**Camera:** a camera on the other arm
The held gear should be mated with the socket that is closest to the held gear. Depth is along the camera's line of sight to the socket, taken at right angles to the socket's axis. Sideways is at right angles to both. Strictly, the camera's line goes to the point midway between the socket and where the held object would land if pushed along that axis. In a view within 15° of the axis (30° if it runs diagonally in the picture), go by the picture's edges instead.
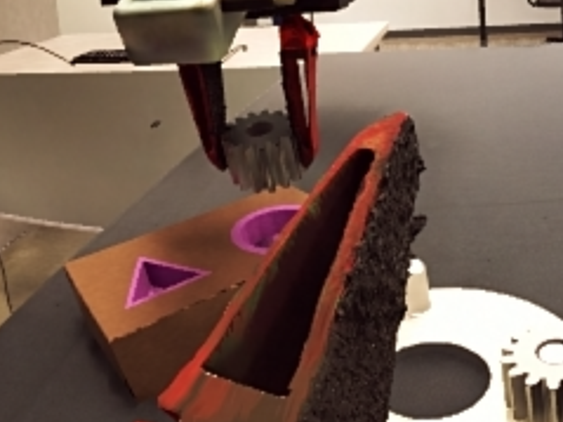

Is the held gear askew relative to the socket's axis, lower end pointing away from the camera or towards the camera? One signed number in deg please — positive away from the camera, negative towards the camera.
10

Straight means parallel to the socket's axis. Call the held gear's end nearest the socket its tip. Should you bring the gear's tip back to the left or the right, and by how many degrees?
The left, 4°

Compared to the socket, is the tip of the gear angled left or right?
Right.

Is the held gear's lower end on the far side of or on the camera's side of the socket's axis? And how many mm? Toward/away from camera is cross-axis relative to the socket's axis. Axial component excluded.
Unclear from this view: probably between 6.0 mm to the camera's side and 6.0 mm to the far side. I'd look again from closer, or from another side.

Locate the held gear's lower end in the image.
[269, 170]

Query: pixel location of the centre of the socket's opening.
[280, 227]

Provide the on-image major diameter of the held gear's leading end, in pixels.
77 px

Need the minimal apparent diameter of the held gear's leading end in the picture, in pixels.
42 px

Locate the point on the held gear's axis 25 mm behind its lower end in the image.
[259, 129]

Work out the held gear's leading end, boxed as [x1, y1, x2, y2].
[231, 150, 307, 194]

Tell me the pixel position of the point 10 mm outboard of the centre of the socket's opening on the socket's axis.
[276, 211]

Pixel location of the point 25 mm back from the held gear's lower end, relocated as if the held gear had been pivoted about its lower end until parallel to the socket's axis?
[261, 125]

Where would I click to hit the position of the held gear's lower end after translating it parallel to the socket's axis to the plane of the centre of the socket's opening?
[281, 227]
